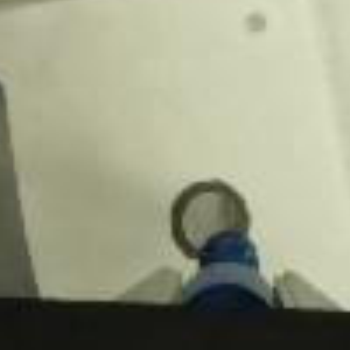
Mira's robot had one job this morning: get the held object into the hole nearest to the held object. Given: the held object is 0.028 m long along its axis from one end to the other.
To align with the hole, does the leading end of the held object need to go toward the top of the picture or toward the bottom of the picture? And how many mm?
down, 0.1 mm

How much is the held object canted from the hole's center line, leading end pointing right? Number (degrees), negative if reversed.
+7

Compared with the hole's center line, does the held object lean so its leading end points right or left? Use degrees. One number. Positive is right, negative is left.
+7

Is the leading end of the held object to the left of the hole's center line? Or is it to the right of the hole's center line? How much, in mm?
right, 0.1 mm

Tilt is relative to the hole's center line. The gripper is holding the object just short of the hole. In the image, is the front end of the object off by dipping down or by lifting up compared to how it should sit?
up

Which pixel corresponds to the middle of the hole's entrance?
(209, 221)

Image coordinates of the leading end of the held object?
(228, 260)

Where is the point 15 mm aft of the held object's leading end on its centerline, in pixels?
(227, 300)

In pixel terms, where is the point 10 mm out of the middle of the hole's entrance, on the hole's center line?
(215, 233)

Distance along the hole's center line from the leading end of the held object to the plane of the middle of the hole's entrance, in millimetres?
Unclear from nearly end-on: about 14 to 37 mm. A side view would settle it.

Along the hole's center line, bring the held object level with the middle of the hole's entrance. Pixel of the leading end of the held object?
(210, 220)

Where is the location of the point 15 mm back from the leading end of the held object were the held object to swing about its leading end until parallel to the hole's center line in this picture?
(240, 286)
